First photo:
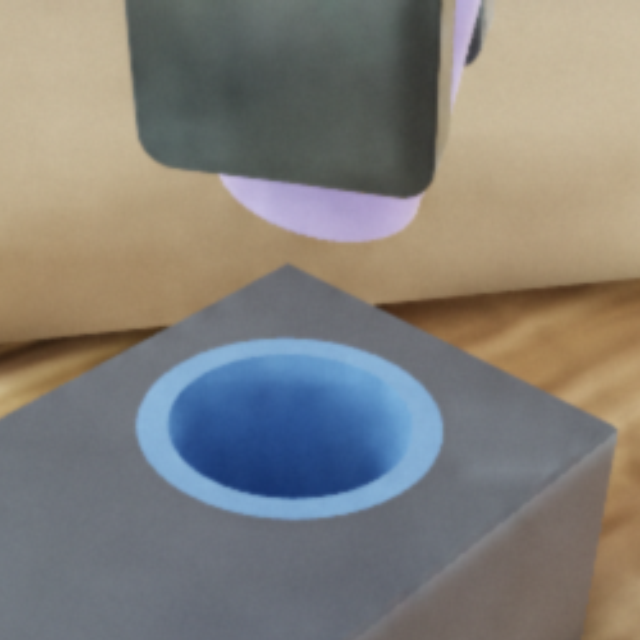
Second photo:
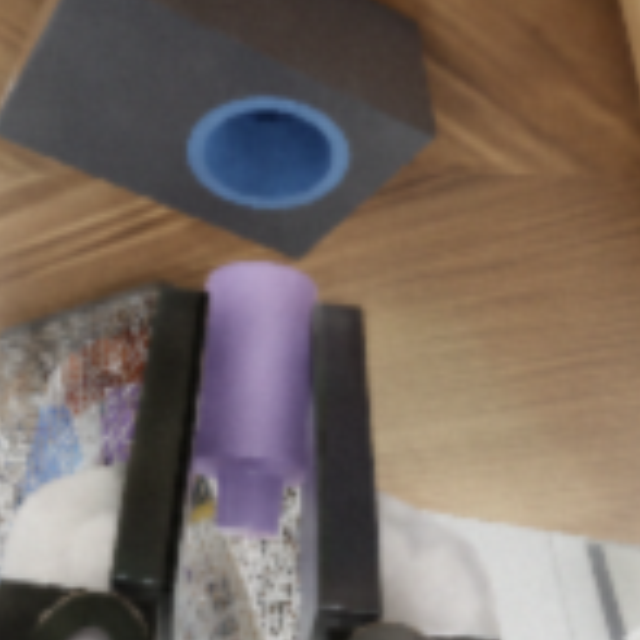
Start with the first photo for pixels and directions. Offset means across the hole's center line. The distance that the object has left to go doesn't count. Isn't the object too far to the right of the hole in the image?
Yes
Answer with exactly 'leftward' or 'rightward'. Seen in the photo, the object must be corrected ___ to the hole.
leftward
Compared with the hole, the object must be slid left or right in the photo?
Left
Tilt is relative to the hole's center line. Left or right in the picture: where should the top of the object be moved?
Left
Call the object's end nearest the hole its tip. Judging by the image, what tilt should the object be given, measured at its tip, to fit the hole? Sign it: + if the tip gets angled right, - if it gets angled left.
10°
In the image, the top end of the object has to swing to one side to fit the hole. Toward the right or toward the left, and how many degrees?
Toward the left, 10°
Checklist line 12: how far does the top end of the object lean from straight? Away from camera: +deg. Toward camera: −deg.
-3°
